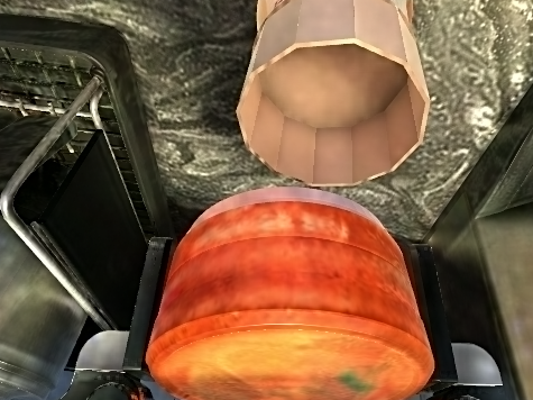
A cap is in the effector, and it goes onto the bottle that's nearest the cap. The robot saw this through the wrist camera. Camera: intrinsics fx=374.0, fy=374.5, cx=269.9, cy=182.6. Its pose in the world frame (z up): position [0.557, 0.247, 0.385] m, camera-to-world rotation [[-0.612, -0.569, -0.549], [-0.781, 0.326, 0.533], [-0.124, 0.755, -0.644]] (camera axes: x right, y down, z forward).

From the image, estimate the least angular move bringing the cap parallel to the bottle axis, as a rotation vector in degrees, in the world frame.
[-7, 0, 0]

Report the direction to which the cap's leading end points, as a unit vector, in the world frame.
[0.00, 0.12, -0.99]

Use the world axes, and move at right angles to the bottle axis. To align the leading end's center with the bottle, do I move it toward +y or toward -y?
-y

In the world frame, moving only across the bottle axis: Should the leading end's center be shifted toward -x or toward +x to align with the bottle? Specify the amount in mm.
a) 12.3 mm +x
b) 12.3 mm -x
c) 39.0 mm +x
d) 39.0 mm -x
a

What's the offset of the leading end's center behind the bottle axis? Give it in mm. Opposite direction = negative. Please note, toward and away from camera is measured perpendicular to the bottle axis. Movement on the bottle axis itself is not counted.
23.2

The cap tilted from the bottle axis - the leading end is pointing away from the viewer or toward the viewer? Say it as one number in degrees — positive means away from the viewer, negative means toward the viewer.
4

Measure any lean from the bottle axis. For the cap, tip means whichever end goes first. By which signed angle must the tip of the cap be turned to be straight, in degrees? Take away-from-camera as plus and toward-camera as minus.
-4°

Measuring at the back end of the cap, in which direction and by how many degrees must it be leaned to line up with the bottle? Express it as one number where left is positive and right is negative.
+6°
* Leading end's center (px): (286,257)
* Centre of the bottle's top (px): (329,126)
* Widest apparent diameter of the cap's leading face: 206 px
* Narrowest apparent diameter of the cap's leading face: 119 px
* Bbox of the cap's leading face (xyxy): [184, 185, 390, 305]
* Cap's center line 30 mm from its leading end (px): (287,351)
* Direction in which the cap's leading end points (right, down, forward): [0.03, -0.71, 0.71]
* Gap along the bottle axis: 39.1 mm
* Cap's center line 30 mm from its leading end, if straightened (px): (276,353)
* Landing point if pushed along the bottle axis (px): (296,169)
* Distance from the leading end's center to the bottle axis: 25.6 mm
